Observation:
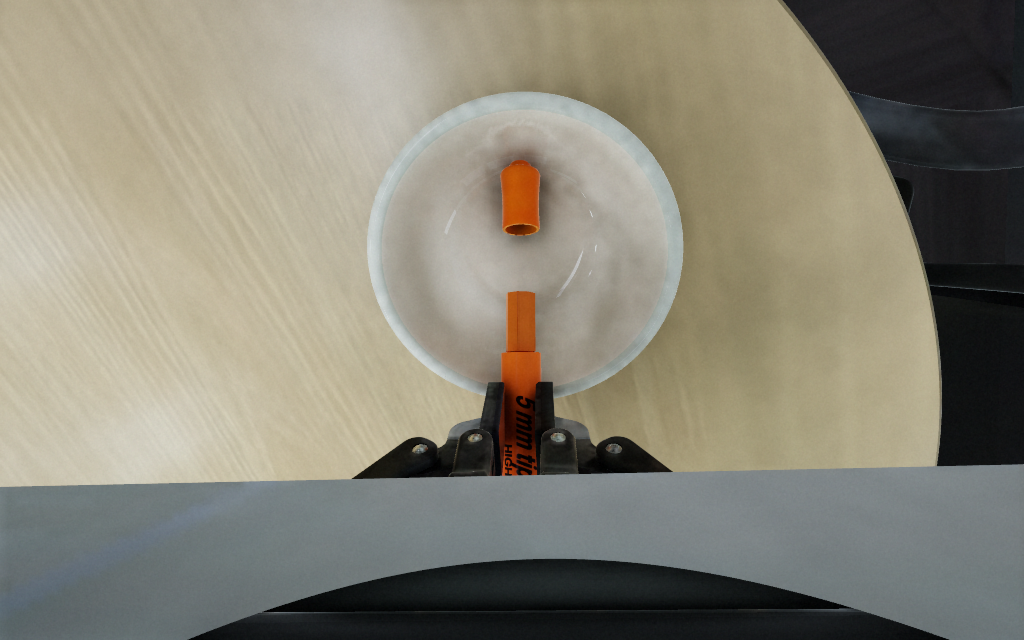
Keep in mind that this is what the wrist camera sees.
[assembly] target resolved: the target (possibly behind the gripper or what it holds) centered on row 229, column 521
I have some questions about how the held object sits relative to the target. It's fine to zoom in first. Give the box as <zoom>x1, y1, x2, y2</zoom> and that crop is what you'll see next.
<zoom>380, 180, 620, 420</zoom>
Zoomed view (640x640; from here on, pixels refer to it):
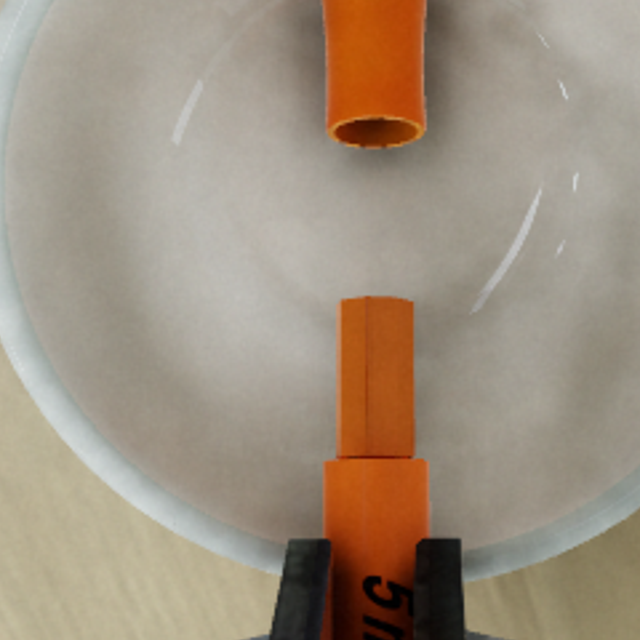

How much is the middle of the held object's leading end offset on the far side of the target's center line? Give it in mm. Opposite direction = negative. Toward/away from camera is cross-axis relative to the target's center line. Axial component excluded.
-1.8

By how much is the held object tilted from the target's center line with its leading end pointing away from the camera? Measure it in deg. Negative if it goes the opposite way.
0.0

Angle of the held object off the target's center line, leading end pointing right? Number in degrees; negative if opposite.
0.4

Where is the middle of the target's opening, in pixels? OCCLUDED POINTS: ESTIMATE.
[376, 132]

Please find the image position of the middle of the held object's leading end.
[374, 303]

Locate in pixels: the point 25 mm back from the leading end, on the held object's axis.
[375, 449]

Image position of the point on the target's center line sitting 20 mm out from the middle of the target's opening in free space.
[377, 243]

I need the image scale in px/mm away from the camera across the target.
1.9

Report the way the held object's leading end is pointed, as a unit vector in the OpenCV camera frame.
[0.00, -0.99, 0.13]

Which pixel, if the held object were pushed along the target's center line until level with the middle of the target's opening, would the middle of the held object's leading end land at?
[372, 129]
